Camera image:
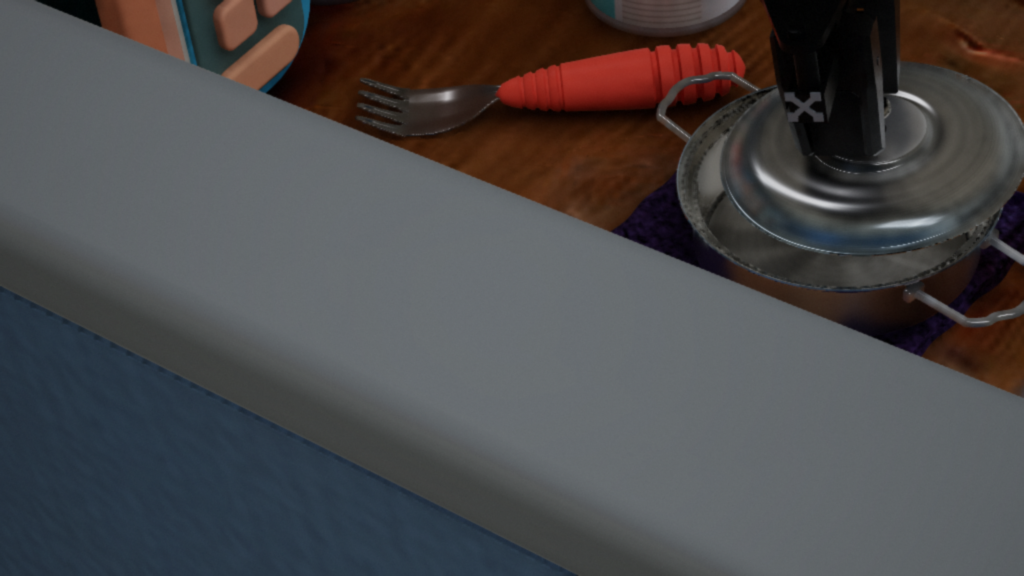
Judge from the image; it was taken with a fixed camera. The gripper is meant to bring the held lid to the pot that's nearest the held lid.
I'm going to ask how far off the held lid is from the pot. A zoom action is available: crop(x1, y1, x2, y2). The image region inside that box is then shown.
crop(454, 0, 1024, 570)
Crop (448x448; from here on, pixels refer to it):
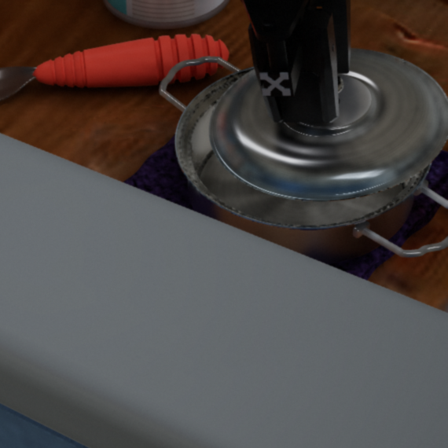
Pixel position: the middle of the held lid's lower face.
(328, 122)
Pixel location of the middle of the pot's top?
(303, 142)
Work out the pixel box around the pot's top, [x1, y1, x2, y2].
[175, 64, 432, 230]
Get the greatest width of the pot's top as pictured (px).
257
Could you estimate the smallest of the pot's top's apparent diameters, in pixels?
165
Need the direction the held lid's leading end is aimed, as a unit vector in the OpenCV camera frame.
[0.18, 0.73, 0.67]
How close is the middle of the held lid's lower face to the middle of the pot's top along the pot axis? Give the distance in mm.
11.4 mm
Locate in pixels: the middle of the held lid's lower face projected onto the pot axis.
(304, 120)
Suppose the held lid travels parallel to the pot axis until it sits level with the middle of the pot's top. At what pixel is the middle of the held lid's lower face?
(326, 143)
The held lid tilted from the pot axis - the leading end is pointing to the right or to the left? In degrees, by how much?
6° right
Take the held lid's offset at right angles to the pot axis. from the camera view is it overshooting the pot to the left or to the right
to the right
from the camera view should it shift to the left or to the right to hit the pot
to the left
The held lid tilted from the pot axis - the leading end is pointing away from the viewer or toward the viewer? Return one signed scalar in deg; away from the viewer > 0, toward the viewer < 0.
0
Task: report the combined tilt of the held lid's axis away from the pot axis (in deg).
6
